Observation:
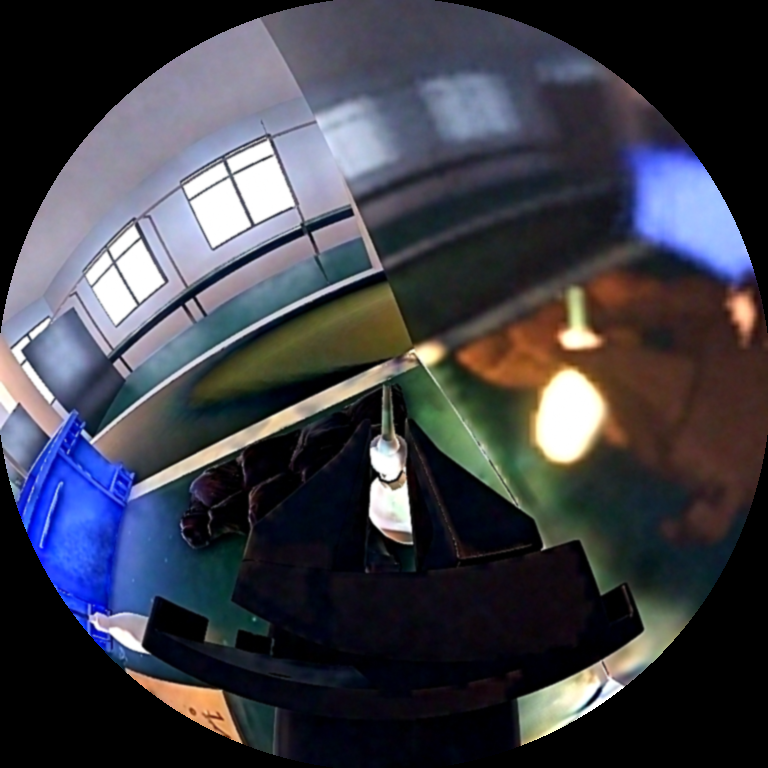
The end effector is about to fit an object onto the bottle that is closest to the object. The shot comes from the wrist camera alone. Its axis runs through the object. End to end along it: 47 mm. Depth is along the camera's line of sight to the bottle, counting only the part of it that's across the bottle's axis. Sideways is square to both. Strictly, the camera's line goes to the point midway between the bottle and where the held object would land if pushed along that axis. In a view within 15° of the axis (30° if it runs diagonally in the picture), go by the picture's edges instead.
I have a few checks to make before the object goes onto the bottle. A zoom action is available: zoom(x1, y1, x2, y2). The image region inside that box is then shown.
zoom(310, 380, 440, 510)
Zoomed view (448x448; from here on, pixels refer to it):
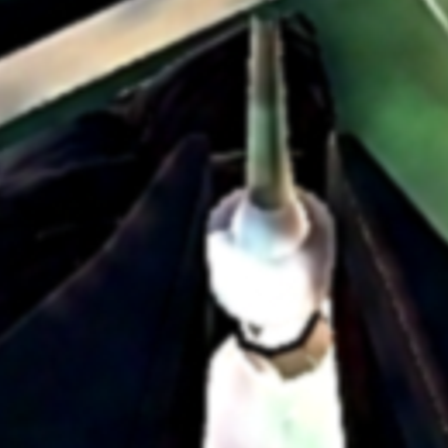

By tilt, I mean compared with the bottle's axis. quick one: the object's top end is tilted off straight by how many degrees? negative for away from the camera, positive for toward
+6°

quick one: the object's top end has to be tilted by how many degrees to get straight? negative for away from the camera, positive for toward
-6°

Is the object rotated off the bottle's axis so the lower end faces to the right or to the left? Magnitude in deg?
13° left

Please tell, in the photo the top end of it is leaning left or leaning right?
right

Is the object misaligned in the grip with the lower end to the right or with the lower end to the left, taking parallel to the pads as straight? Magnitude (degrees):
1° right

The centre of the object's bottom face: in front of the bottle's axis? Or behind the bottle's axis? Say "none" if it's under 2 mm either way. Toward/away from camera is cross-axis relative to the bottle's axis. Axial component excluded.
behind

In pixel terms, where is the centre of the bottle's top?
(274, 315)

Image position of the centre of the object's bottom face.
(271, 274)

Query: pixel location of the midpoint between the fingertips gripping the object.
(268, 169)

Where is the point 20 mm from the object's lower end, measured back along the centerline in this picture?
(269, 184)

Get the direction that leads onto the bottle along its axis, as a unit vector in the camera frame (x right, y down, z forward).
[0.28, 0.70, 0.66]

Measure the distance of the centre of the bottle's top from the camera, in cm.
12.0 cm

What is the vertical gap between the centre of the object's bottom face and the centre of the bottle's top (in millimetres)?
2.3

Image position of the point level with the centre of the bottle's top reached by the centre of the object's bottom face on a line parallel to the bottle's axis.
(276, 282)
